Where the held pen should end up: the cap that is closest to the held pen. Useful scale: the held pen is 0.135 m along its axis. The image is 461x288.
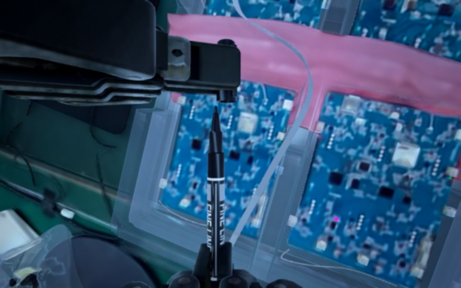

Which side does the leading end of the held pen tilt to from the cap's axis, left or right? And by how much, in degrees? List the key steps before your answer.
Leading end at x=215, y=105
50 mm back along its center line: x=215, y=194
If it were straight, that would be at x=215, y=195
The difference has a component of 0.6 px right
At about 1.78 px/mm, that's 0.6 / 1.78 = 0.3 mm
Its rear end leans asin(0.3 / 50) = 0° that way
Answer: 0°
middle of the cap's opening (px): x=226, y=101
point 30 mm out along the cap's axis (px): x=225, y=156
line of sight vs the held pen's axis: 84°
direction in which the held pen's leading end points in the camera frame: [0.00, -1.00, -0.04]
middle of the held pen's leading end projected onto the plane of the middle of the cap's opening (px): x=215, y=102
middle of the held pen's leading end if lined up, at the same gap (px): x=226, y=104
